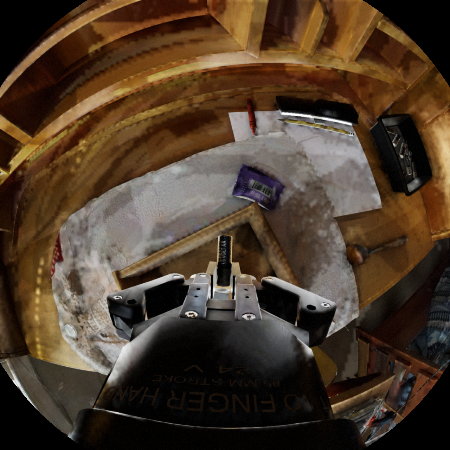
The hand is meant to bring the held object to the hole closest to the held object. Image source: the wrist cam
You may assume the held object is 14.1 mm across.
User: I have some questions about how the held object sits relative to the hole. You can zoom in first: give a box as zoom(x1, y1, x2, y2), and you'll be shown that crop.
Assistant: zoom(180, 230, 280, 330)
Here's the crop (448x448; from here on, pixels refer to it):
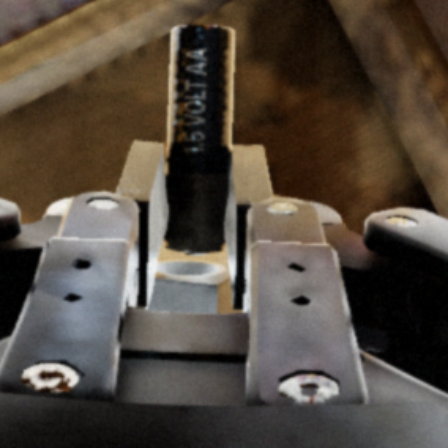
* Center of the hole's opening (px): [185, 268]
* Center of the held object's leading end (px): [195, 254]
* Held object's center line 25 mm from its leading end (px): [199, 142]
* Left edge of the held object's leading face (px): [164, 252]
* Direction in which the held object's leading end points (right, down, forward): [-0.03, 0.98, -0.18]
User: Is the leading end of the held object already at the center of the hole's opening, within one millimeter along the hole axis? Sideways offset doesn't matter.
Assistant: No
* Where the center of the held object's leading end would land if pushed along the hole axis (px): [195, 267]
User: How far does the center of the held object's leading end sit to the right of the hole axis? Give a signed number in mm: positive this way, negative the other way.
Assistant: 2.1
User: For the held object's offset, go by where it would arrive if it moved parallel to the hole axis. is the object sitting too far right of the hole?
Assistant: yes
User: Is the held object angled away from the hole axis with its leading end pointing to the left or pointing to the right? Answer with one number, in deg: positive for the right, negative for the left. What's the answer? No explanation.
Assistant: -1.0
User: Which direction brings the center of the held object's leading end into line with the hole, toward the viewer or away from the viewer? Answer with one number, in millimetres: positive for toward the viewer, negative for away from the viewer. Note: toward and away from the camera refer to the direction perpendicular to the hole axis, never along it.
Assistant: 0.4
